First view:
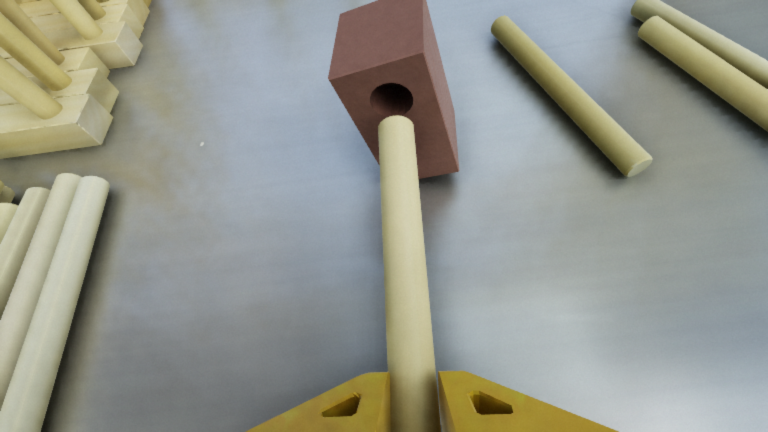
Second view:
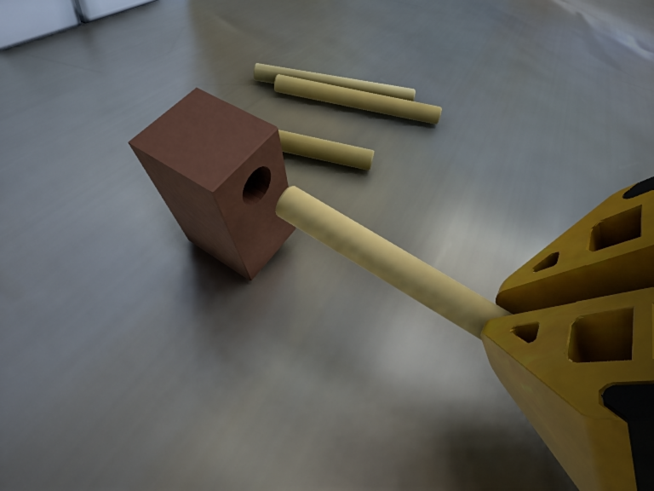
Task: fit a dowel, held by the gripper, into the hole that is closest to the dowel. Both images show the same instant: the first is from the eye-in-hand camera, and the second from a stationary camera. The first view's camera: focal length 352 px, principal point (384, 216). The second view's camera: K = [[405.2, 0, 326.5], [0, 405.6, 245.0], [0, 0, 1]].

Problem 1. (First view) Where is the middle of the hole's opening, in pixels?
(391, 100)
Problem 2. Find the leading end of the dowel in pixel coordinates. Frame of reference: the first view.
(395, 125)
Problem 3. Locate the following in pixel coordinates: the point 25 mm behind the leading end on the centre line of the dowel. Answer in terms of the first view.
(401, 214)
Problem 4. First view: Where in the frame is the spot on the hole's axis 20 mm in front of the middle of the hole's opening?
(388, 159)
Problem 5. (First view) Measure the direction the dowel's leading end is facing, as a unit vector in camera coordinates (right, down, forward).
[-0.04, -0.91, 0.41]
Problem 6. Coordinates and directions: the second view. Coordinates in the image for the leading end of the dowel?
(284, 200)
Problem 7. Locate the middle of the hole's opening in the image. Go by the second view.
(257, 186)
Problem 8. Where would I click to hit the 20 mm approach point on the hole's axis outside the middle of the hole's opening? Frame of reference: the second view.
(317, 219)
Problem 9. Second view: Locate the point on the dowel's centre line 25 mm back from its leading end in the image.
(364, 247)
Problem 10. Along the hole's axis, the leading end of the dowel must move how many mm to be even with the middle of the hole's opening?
8.4 mm
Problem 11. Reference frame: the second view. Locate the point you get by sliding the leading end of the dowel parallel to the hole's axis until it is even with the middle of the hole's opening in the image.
(260, 186)
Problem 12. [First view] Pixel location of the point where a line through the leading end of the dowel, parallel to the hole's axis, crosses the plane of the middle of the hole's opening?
(396, 103)
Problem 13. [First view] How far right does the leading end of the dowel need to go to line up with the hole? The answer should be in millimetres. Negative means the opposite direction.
-1.3
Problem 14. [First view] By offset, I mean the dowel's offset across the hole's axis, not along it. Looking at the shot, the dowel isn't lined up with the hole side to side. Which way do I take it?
Left
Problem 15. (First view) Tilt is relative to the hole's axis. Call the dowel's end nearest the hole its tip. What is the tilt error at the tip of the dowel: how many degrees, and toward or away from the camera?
6° toward the camera
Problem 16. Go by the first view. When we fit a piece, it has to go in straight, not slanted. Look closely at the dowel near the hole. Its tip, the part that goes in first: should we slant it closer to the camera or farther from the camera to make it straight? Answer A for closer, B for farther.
B
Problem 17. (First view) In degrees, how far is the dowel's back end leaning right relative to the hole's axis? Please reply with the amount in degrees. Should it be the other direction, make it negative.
5
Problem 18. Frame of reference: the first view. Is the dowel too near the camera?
No
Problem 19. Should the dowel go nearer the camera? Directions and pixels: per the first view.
Yes
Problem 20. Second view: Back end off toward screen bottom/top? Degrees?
Toward screen bottom, 2°
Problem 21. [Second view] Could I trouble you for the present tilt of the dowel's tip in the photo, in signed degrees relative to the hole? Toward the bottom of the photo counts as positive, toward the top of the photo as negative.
-2°
